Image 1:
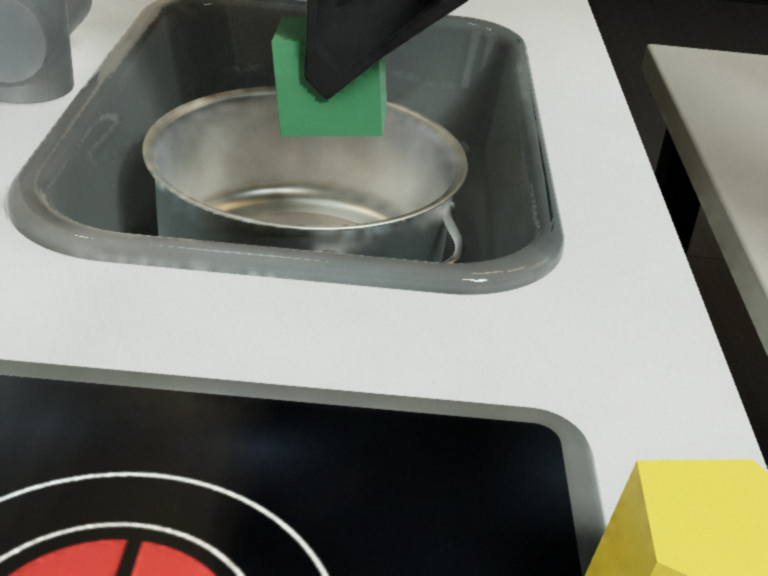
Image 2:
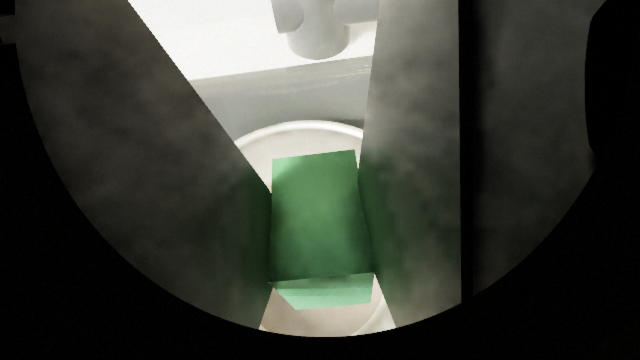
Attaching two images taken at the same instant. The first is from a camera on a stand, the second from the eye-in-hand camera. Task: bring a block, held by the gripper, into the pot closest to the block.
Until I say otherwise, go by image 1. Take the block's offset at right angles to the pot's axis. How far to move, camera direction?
10 mm toward the camera.

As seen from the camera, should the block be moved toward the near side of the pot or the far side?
near

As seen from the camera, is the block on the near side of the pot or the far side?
far

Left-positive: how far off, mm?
-10 mm

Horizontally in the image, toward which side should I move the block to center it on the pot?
The left.

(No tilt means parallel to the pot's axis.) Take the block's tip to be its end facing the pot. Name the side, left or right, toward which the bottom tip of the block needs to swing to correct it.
left

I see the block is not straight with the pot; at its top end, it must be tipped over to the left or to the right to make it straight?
It must be tipped to the right.

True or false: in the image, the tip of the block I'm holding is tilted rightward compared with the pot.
True
